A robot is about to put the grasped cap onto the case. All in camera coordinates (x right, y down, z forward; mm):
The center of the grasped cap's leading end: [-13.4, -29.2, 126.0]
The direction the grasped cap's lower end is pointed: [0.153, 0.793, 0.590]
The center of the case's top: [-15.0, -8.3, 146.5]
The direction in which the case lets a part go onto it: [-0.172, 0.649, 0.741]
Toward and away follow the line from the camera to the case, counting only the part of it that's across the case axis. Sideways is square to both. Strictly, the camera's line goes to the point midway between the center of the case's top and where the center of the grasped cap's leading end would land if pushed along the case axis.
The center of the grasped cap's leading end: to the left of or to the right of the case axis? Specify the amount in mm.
Left, 3.5 mm

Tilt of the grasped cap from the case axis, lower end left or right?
Right

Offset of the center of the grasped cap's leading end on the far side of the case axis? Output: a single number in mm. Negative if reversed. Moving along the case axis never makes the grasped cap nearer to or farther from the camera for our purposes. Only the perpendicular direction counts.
2.1

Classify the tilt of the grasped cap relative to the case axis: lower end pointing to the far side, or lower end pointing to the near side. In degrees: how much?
Near side, 12.4 deg
